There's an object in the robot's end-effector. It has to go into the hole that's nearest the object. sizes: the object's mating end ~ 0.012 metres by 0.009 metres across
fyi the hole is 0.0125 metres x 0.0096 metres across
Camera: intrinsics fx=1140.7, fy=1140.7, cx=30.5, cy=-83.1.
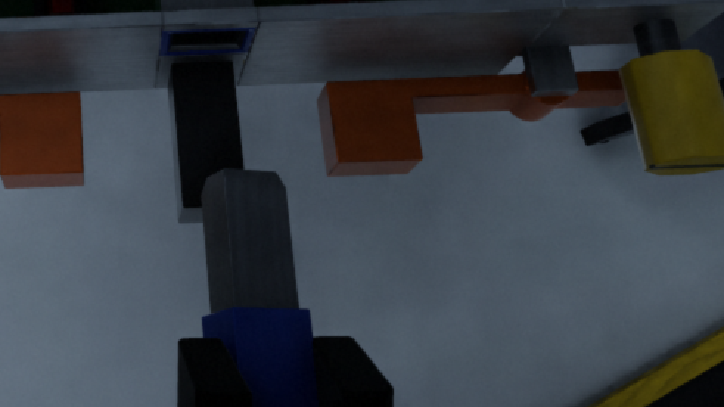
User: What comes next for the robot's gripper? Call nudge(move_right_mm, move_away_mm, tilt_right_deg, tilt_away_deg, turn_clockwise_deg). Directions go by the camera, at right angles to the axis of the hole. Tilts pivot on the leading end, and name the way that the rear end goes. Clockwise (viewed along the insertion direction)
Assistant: nudge(-3.9, 2.0, 0, 1, -21)
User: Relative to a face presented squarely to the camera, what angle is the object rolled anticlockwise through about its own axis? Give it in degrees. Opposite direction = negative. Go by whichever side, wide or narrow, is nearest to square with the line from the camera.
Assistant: -28
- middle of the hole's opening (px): [206, 42]
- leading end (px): [241, 174]
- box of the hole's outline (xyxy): [170, 31, 245, 52]
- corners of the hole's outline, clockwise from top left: [172, 34], [245, 31], [239, 50], [170, 52]
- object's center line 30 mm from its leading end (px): [259, 357]
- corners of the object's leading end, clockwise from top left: [202, 177], [222, 166], [280, 170], [258, 181]
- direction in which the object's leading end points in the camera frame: [-0.01, -0.90, 0.45]
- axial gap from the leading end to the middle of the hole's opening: 25.3 mm
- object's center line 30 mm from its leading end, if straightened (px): [259, 357]
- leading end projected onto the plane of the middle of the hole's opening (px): [227, 37]
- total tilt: 1°
